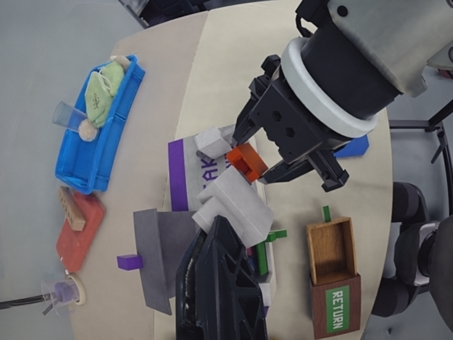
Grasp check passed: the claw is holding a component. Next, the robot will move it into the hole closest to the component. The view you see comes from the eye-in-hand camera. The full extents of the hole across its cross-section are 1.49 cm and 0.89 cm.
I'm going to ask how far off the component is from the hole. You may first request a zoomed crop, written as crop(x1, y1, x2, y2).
crop(190, 120, 310, 240)
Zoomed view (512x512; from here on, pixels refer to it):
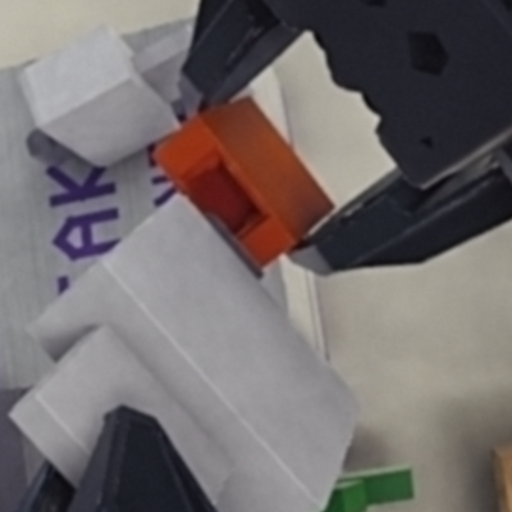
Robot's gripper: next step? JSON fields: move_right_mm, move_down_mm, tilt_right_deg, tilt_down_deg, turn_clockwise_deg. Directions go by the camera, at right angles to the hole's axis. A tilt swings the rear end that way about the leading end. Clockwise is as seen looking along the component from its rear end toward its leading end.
{"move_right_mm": -10.7, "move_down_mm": -1.7, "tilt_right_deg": -5, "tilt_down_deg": -4, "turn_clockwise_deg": 0}
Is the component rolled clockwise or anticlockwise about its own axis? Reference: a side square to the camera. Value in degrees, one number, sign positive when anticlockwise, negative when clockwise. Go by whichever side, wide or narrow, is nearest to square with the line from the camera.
-11
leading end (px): [227, 248]
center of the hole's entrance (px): [222, 197]
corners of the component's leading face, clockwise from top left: [191, 231], [216, 210], [264, 266], [238, 285]
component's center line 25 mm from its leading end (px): [172, 315]
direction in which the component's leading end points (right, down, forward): [0.39, -0.36, 0.85]
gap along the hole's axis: 21.5 mm
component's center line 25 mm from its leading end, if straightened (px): [158, 302]
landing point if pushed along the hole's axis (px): [272, 213]
